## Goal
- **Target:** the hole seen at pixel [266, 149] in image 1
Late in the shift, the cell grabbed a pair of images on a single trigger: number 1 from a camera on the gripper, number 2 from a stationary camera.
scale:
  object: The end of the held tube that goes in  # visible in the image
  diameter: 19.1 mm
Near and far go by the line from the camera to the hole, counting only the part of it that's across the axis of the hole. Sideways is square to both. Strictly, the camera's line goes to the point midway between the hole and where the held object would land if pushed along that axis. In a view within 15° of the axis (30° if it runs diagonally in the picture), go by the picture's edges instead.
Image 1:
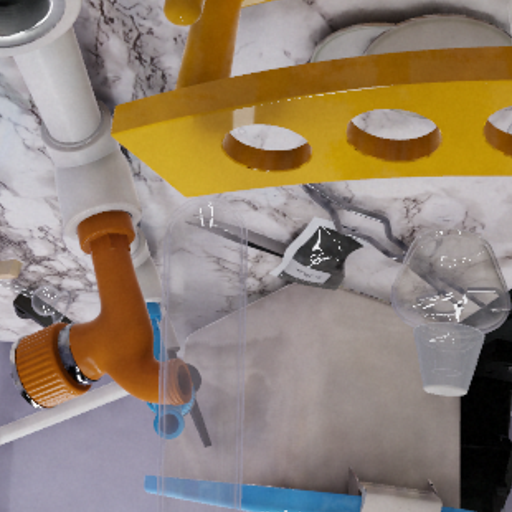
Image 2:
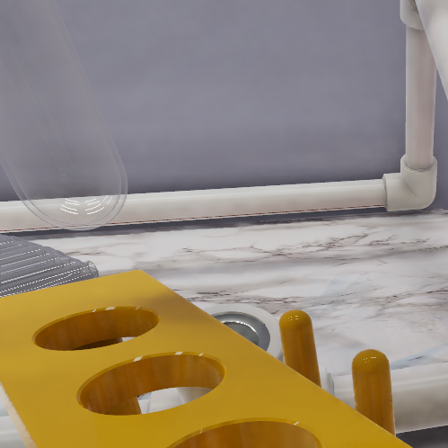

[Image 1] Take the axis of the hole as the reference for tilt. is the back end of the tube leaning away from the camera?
yes
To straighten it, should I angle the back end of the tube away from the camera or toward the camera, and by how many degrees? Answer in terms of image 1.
Toward the camera, 7 degrees
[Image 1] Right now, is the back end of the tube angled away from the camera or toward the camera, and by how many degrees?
Away from the camera, 7 degrees
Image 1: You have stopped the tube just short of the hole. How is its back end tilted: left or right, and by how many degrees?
Right, 6°
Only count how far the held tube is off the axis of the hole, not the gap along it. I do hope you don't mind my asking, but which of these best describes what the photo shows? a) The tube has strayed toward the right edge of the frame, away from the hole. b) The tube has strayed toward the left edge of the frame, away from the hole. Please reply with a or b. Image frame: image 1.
b
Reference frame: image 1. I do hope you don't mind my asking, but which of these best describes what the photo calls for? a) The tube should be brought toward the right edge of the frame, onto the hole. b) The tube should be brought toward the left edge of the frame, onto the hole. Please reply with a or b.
a
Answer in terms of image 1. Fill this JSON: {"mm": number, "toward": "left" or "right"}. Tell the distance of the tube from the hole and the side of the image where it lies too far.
{"mm": 12.5, "toward": "left"}
